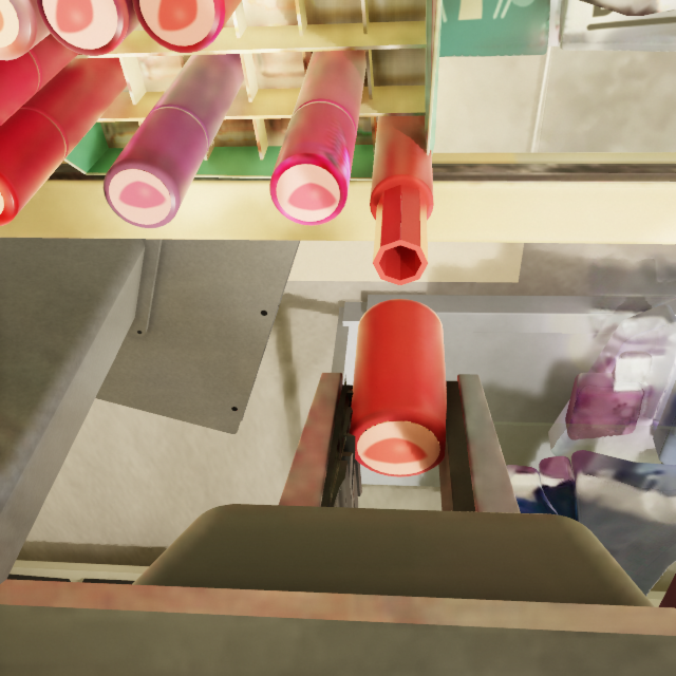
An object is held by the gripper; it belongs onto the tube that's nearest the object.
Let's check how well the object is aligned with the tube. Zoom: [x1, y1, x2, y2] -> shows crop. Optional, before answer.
[230, 190, 640, 600]
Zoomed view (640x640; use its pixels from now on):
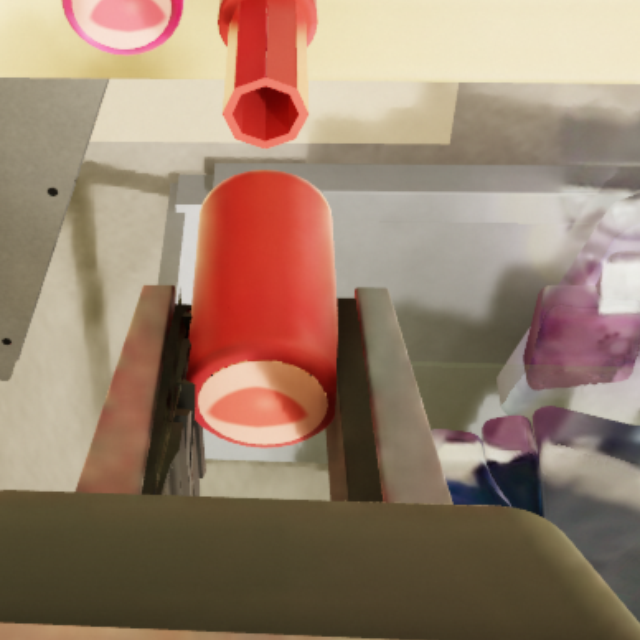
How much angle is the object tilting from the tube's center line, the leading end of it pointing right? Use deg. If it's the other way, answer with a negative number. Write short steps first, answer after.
Leading end at (265, 220)
30 mm back along its center line: (262, 402)
If it were straight, that would be at (261, 400)
The difference has a component of 0.9 px right
At about 9.4 px/mm, that's 0.9 / 9.4 = 0.1 mm
Its rear end leans asin(0.1 / 30) = 0° that way
Answer: 0
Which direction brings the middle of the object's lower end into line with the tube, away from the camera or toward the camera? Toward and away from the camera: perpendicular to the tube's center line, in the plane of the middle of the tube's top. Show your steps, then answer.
Leading end at (265, 220), tube at (265, 114)
Gap along the axis ≈ 28.9 mm
Pushed straight on, it lands at (267, 95)
Its miss has a component of 19.5 px toward the camera
Scale that way ≈ 5.59 px/mm
Offset = 19.5 / 5.59 = 3.5 mm
Answer: Away
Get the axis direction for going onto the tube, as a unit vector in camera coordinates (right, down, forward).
[0.08, -0.65, 0.75]
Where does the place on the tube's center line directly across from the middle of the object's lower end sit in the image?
(262, 240)
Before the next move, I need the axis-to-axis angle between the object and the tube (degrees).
1 deg
